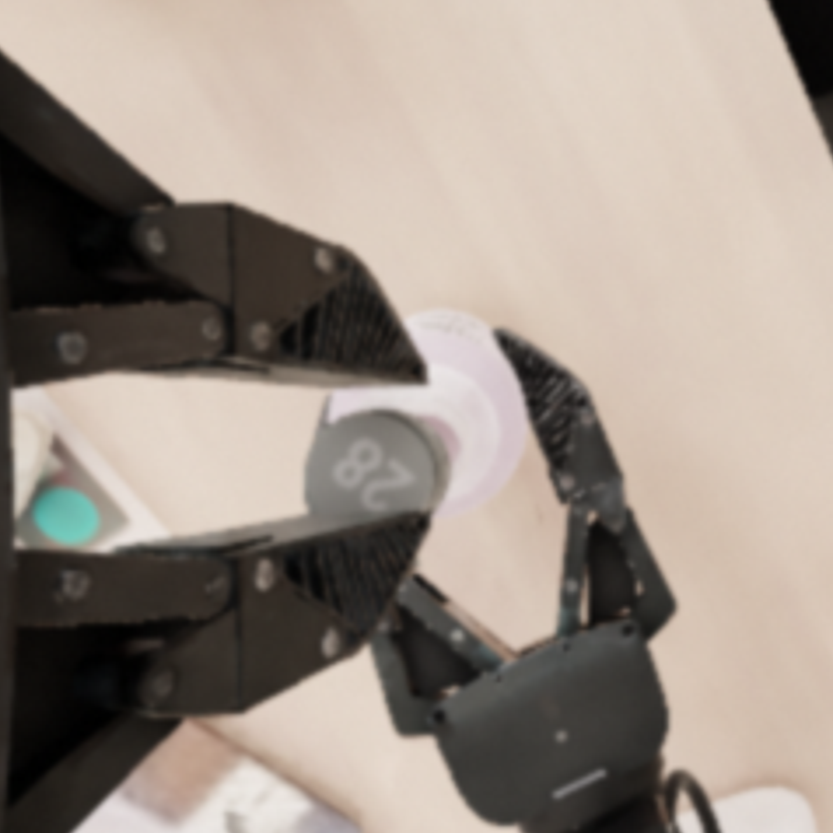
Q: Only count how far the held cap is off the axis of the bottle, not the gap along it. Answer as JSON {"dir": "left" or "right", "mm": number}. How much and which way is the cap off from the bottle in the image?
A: {"dir": "left", "mm": 6.6}
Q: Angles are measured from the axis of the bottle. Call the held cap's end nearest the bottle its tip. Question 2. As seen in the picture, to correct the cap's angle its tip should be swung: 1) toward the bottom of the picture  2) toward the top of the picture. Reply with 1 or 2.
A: 2
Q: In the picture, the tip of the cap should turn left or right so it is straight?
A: left
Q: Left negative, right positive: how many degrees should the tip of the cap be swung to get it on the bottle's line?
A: -7°
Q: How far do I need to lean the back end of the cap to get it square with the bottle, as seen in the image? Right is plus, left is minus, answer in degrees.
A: 7°
